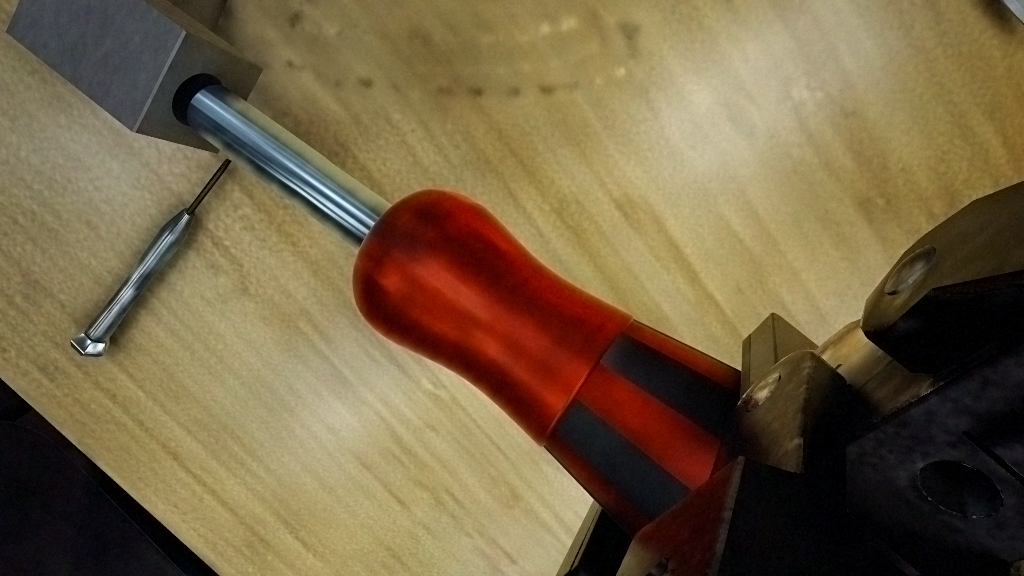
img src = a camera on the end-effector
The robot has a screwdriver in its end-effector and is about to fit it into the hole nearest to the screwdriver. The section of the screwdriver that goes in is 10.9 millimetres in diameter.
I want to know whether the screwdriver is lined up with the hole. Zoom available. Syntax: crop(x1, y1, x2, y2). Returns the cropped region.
crop(100, 20, 340, 260)
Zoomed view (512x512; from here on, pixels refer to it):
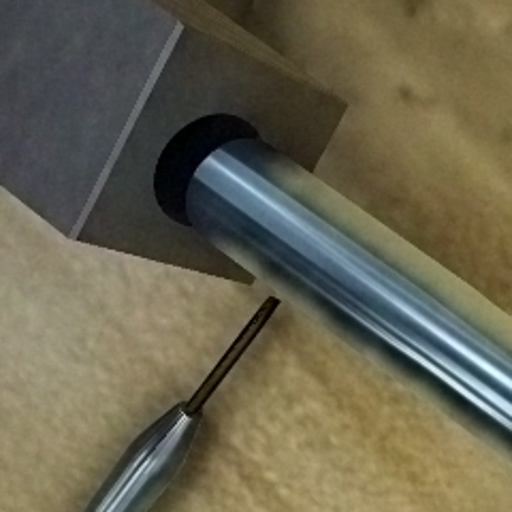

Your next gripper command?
Shift the screwdriver 2 mm to the near side. Then push it straight in.

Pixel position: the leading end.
(234, 189)

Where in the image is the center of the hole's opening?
(211, 171)

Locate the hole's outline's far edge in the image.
(249, 200)

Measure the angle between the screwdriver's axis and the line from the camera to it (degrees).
47 degrees

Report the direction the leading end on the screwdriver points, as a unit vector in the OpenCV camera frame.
[-0.80, -0.56, 0.23]

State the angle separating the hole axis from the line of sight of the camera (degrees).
47 degrees

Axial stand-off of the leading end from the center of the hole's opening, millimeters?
1 mm

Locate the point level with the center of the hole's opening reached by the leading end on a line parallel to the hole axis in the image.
(225, 182)

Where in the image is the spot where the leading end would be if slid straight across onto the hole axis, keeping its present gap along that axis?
(220, 178)

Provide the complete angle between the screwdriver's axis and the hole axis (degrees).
1 degree
